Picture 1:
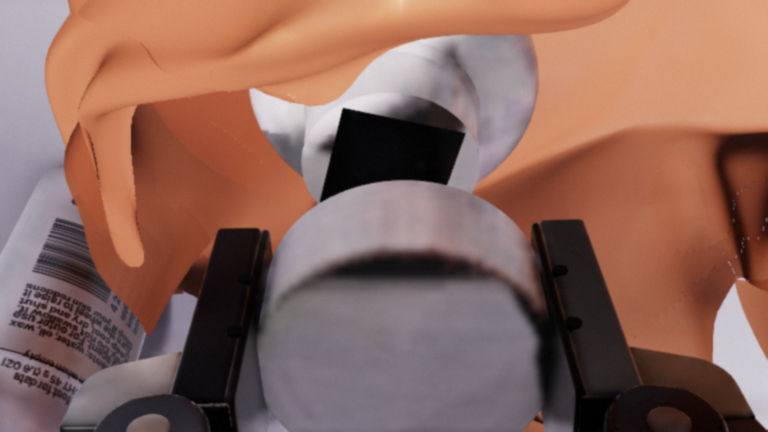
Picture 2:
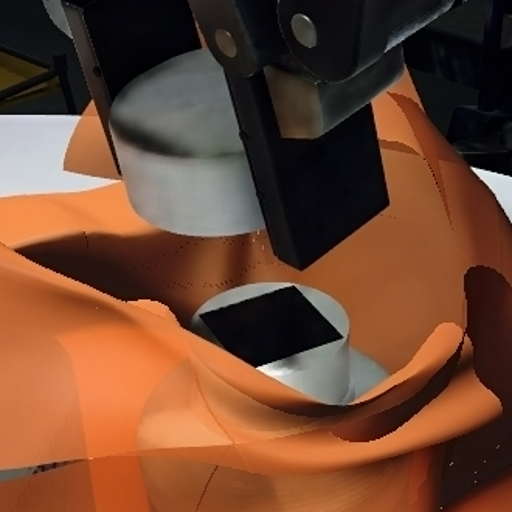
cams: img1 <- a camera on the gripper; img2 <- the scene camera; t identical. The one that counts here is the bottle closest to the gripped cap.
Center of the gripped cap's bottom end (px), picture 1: [404, 297]
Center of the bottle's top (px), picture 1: [390, 167]
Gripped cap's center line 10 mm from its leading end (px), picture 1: [404, 344]
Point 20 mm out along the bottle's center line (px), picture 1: [387, 246]
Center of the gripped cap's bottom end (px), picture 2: [236, 171]
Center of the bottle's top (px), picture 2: [268, 326]
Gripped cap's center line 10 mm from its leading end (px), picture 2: [226, 122]
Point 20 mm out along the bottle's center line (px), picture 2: [263, 237]
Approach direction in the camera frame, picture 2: [0.05, 0.84, 0.54]
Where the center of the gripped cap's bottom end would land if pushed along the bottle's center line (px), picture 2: [247, 327]
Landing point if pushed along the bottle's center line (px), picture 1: [406, 153]

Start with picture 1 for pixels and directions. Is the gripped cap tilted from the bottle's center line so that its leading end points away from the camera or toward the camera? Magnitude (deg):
Away, 7.2 degrees

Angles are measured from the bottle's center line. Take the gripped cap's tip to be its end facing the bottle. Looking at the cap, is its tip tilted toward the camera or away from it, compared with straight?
away

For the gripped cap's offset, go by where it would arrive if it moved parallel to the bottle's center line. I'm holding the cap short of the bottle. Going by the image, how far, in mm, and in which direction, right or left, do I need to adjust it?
3 mm, left

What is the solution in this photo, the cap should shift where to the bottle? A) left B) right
A

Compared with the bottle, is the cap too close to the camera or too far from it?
Too close

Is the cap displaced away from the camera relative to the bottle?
No
